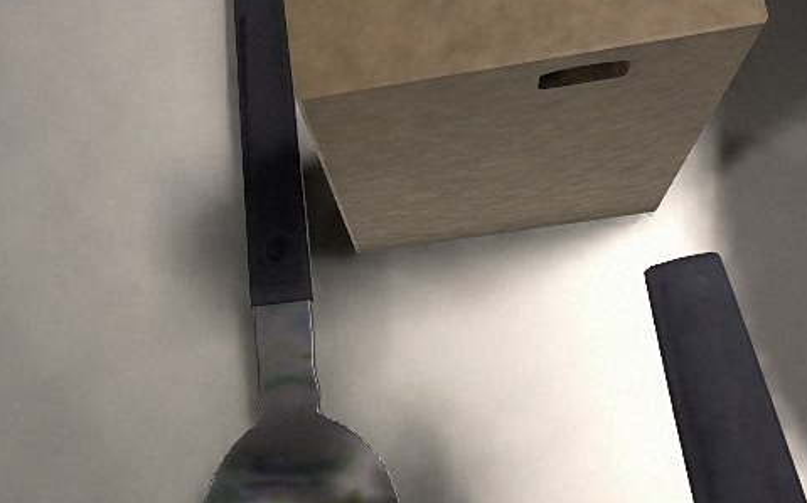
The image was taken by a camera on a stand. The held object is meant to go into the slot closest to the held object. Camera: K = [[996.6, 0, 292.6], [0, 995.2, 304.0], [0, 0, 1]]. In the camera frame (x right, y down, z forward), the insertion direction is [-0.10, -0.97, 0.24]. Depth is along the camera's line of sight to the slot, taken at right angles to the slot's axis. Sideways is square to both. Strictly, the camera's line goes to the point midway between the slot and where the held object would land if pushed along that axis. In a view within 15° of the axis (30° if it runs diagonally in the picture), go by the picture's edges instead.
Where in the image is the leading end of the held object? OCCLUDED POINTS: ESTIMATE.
(679, 259)
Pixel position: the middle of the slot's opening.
(583, 74)
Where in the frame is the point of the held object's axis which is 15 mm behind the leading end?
(711, 373)
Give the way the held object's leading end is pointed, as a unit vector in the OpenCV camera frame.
[-0.09, -0.91, 0.41]
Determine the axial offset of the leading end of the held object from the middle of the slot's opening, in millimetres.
27.2
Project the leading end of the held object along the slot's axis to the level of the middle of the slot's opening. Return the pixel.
(639, 58)
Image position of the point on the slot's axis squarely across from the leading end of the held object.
(620, 270)
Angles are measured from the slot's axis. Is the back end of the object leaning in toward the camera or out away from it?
toward
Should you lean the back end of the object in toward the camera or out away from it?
away
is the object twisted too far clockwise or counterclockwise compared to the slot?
counterclockwise
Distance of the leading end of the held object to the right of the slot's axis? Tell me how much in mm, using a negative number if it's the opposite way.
7.1
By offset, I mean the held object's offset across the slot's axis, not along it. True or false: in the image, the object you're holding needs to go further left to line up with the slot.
True
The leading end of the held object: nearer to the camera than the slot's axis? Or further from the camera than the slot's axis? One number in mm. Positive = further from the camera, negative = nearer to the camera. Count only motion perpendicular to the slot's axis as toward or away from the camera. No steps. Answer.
-0.6
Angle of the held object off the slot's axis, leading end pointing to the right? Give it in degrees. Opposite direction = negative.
-4
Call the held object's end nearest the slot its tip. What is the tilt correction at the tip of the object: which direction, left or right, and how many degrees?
Right, 4°
